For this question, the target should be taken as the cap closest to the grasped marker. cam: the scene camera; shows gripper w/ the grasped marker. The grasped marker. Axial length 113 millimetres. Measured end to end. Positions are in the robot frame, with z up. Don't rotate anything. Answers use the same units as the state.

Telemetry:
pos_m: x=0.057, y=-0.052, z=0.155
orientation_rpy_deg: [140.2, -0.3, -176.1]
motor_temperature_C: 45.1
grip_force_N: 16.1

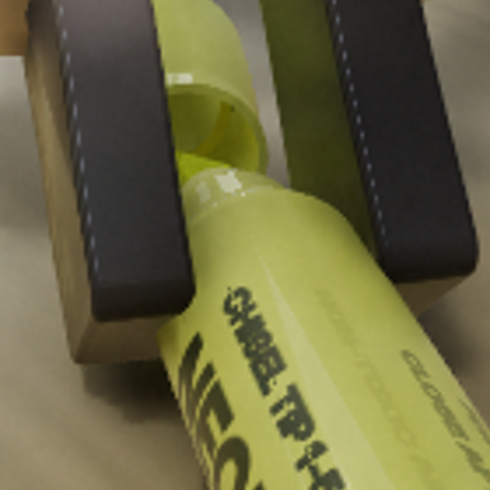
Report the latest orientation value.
[140.2, -0.3, -176.1]
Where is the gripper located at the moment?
x=0.057, y=-0.052, z=0.155
